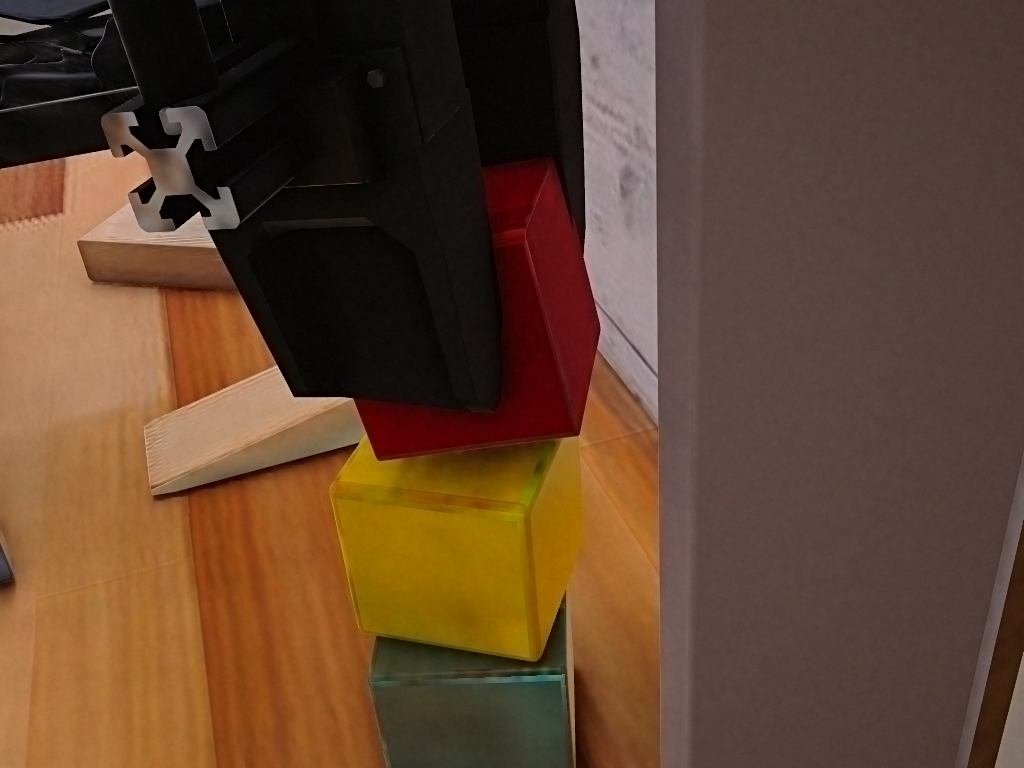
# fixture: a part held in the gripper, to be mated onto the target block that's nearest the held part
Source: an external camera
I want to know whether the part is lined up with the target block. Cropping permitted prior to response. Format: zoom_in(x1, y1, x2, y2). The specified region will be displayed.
zoom_in(250, 210, 800, 760)
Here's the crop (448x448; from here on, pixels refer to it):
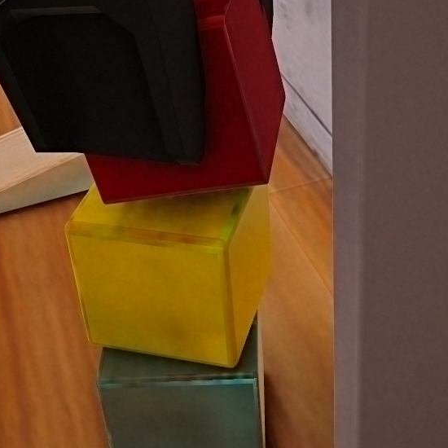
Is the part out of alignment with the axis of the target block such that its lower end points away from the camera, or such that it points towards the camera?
towards
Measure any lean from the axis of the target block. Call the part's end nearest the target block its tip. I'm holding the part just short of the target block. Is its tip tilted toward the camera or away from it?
Toward the camera.
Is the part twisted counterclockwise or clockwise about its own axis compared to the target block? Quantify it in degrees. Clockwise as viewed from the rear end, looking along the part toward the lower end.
7 deg counterclockwise
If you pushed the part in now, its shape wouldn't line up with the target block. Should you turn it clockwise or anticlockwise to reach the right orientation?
Turn it clockwise.
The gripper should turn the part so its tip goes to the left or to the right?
So the tip goes to the left.
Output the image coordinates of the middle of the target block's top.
(169,185)
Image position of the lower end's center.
(200,149)
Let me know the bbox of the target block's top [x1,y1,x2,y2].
[60, 134, 268, 246]
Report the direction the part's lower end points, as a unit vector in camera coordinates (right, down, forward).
[0.26, 0.84, 0.47]
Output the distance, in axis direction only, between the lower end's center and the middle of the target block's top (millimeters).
6.4
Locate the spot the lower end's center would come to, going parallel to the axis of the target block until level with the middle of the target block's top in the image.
(203,179)
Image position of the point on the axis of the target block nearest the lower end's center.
(165,155)
